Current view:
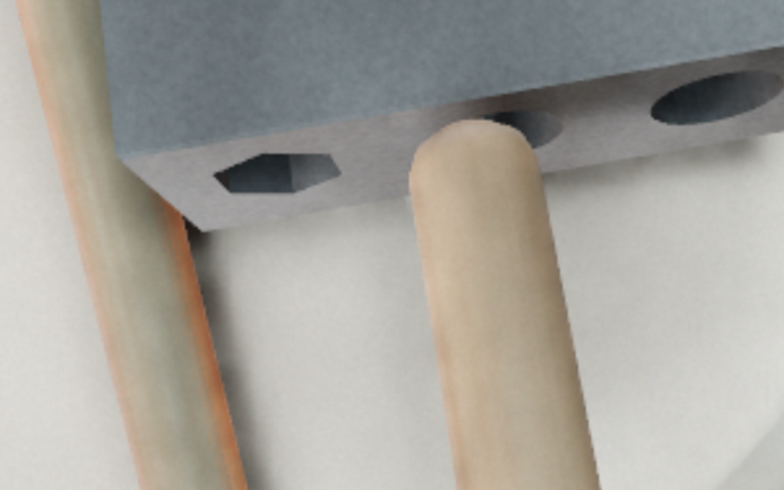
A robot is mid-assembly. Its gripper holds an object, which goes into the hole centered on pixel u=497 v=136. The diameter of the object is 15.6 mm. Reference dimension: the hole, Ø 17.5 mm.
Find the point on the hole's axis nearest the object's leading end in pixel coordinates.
[501, 159]
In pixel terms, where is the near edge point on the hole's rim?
[494, 113]
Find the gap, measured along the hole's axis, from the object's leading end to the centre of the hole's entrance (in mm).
3.1 mm
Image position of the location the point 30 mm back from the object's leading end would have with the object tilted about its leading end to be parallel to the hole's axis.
[508, 378]
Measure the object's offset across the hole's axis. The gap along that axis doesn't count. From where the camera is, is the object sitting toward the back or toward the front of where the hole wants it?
front
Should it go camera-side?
No.
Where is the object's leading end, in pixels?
[467, 134]
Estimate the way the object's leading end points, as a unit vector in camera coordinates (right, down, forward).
[-0.17, -0.94, 0.29]
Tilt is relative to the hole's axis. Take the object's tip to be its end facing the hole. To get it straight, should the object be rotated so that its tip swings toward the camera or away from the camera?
Toward the camera
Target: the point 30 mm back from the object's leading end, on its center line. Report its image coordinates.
[508, 374]
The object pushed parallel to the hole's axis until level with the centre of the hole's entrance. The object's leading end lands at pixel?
[463, 109]
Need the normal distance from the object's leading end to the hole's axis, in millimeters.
12.3 mm
